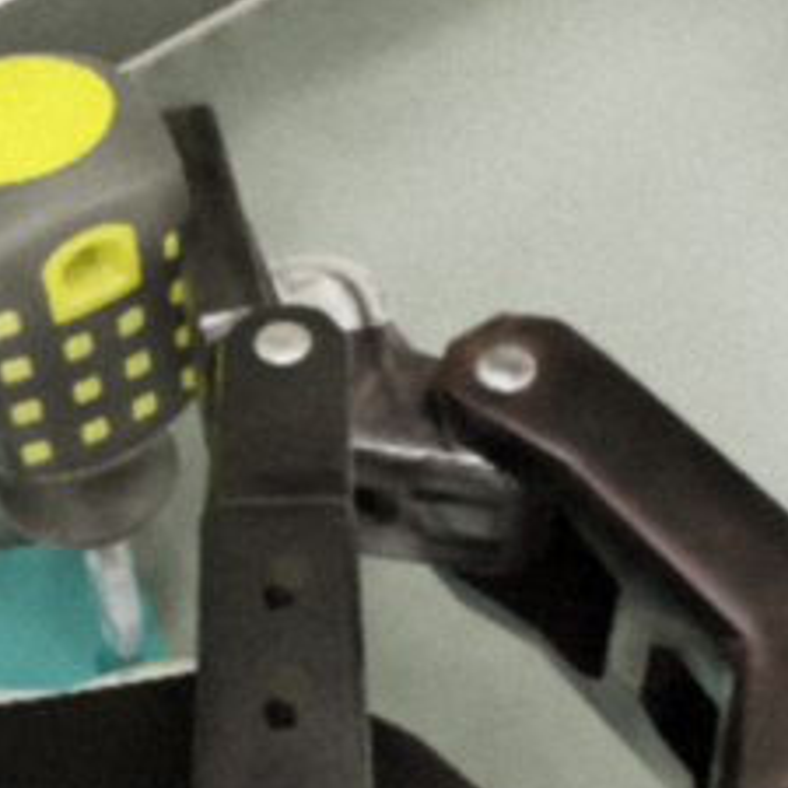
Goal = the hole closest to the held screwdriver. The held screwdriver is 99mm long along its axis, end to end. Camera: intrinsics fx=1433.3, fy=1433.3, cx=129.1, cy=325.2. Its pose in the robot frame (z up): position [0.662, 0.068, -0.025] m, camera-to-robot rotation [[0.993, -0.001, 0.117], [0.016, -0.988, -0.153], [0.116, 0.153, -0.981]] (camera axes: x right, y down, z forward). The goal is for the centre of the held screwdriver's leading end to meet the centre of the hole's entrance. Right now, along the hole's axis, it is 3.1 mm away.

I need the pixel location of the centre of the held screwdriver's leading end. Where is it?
(128, 653)
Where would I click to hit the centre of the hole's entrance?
(122, 666)
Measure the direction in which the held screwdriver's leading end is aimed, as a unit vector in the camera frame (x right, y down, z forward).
[0.13, 0.71, 0.69]
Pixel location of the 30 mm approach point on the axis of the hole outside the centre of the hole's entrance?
(138, 535)
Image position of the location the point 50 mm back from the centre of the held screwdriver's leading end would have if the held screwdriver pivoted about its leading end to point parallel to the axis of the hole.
(159, 414)
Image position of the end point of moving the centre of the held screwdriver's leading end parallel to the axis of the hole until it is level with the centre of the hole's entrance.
(126, 665)
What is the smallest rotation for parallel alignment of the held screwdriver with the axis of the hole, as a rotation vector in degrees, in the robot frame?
[-1, 6, -10]
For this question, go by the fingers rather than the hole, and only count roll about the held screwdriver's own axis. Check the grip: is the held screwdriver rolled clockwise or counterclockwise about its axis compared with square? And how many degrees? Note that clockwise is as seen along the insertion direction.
counterclockwise, 34 degrees
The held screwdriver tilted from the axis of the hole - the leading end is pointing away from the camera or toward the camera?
away
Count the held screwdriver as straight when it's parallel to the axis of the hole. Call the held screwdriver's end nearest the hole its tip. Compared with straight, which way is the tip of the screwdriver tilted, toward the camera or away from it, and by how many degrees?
Away from the camera, 4°
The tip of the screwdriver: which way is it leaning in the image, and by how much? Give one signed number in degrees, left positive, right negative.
-11°
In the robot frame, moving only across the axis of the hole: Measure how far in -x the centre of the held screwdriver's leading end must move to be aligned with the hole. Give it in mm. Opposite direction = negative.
1
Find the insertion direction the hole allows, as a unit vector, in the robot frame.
[0.00, -0.84, -0.55]
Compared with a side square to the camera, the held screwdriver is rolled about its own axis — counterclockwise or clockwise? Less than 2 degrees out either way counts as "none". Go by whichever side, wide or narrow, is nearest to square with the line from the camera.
counterclockwise
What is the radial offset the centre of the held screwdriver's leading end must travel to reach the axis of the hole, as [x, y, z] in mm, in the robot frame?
[-0.7, 0.0, 0.0]
